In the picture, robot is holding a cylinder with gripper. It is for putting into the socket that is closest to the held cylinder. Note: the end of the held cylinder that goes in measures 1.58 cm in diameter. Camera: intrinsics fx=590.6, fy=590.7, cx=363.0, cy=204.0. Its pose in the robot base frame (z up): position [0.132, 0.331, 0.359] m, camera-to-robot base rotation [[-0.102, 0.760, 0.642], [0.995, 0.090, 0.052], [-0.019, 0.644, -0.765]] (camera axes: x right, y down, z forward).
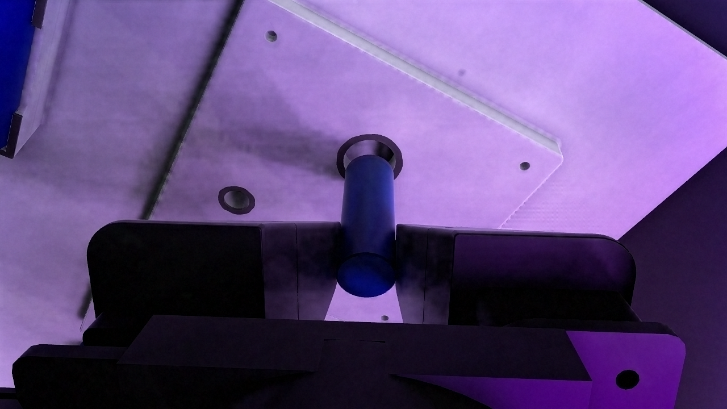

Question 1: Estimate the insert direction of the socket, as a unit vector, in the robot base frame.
[0.00, 0.00, -1.00]
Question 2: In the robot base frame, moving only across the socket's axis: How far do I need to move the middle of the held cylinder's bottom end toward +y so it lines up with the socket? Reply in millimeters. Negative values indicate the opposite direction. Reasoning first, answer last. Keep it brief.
Move to the right ≈ 0.0 mm, along [-0.09, 1.00, 0.00]
Move further from the camera ≈ -2.8 mm, along [1.00, 0.09, 0.00]
y: 0.0 × 1.0 + -2.8 × 0.09 = -0.3 mm
So: -0.3
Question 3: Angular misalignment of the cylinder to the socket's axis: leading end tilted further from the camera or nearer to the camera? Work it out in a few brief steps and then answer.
Leading end at [369, 174]
30 mm back along its center line: [367, 231]
If it were straight, that would be at [368, 237]
The difference has a component of 6.1 px nearer to the camera
At about 2.56 px/mm, that's 6.1 / 2.56 = 2.4 mm
Its back end leans asin(2.4 / 30) = 5° that way, so its leading end points further from the camera
So: further
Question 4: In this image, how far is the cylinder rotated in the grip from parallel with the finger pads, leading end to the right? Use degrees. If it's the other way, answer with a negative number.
-1
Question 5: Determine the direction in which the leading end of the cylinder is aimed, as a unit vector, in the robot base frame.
[0.08, 0.01, -1.00]
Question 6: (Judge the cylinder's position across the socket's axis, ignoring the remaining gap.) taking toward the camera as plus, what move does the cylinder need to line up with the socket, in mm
+2.8 mm
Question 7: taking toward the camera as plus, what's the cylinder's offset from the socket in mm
-2.8 mm
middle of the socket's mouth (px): [369, 161]
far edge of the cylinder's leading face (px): [368, 194]
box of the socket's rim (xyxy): [343, 140, 395, 182]
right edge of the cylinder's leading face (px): [393, 175]
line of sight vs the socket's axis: 36 degrees
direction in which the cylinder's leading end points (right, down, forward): [0.02, -0.58, 0.81]
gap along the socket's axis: 3.2 mm
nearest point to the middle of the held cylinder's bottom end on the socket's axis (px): [369, 167]
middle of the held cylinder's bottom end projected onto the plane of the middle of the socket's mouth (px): [369, 168]
